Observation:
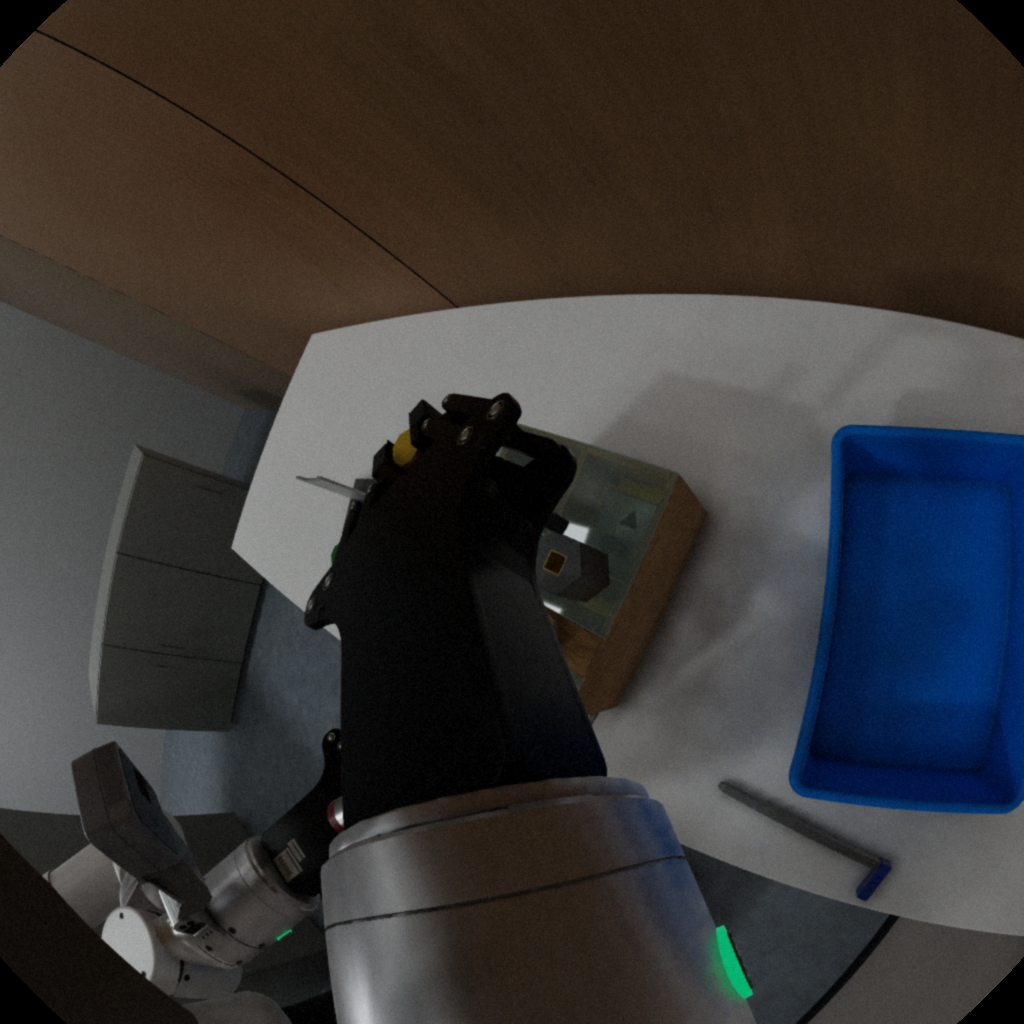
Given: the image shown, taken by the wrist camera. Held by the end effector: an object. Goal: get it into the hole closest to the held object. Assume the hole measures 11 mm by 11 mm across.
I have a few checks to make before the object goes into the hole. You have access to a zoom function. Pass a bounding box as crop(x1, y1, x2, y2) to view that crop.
crop(500, 440, 660, 600)
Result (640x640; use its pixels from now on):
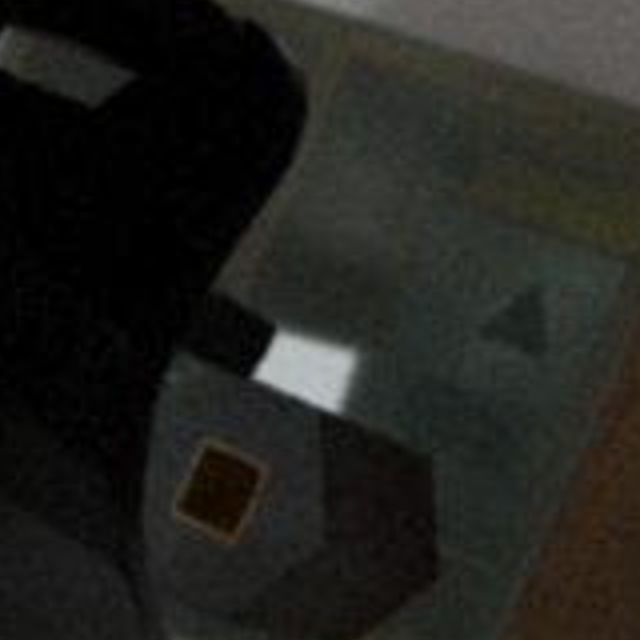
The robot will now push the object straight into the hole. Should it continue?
No. Turn the object 6° counterclockwise, as seen from its tail end. Move the object 20.8 mm down in the image. Then push it straight in.
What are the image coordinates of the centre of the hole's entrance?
(219, 490)
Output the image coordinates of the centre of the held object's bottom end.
(248, 344)
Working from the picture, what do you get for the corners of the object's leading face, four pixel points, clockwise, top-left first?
(241, 307), (283, 331), (254, 381), (213, 356)
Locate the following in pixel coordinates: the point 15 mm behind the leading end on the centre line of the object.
(195, 317)
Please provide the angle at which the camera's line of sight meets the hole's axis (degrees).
31°
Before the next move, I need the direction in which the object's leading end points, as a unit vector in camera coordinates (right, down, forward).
[0.55, 0.26, 0.79]
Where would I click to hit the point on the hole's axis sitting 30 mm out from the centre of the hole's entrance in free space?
(109, 453)
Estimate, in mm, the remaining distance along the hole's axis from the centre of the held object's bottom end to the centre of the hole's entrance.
8.6 mm
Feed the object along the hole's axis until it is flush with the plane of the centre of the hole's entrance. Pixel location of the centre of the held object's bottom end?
(275, 357)
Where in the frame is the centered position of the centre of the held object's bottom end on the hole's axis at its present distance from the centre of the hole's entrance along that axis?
(190, 480)
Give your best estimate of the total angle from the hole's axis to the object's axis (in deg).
1°
